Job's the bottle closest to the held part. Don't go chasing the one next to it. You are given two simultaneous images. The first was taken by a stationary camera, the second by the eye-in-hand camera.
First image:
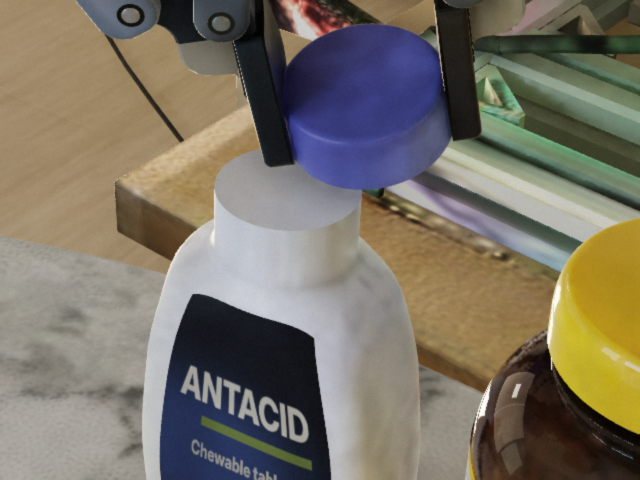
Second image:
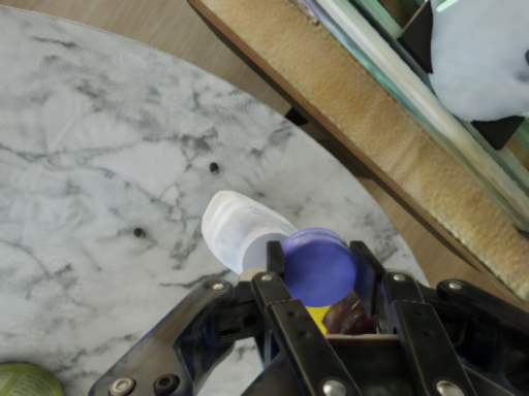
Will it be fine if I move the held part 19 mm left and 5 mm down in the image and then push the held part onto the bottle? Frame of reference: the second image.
Not yet. Tilt the held part's rear end 11.4° right and 15.0° up in the image, pivoting on its leading end. Then make that move, and slide it straight on.
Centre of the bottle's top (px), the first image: (288, 186)
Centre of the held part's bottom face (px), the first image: (370, 126)
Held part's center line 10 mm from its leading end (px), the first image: (364, 96)
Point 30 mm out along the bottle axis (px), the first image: (291, 75)
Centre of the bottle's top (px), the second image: (272, 263)
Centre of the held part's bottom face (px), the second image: (313, 260)
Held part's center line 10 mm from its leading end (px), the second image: (316, 271)
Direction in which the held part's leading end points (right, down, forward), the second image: [-0.01, -0.38, 0.93]
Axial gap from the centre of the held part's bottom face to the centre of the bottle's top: 14 mm
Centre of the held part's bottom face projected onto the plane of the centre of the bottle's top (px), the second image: (304, 252)
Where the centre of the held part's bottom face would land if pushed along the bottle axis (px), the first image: (367, 177)
